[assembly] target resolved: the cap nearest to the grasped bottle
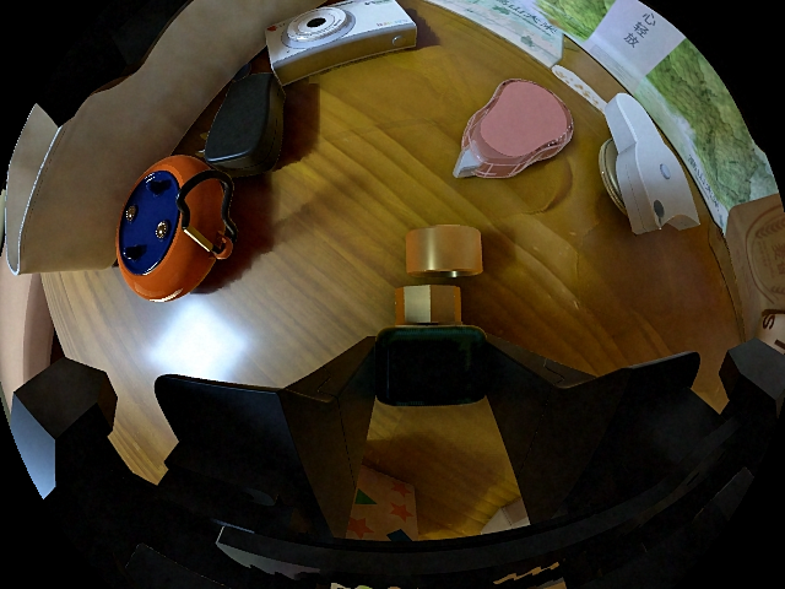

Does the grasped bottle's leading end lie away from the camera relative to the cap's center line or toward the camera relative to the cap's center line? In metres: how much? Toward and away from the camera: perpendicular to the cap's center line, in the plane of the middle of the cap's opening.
Can't tell exactly from this view: probably between 0.006 m toward and 0.017 m away. A closer look or another angle would help.
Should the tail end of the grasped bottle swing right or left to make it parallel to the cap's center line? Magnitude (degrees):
right, 0.2°
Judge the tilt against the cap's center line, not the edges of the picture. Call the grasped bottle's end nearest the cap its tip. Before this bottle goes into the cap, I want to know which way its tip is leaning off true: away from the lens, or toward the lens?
Away from the lens
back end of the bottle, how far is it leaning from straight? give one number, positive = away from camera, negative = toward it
-4.7°
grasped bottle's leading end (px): (427,287)
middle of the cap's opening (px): (444,274)
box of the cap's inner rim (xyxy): [410, 271, 478, 277]
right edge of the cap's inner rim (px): (478,273)
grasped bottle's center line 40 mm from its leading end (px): (428,389)
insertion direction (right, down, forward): [-0.02, -1.00, 0.02]
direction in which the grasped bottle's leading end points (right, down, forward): [0.00, -0.99, 0.10]
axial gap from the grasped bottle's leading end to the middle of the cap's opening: 0.005 m
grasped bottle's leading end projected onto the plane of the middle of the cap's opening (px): (427,274)
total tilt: 4.7°
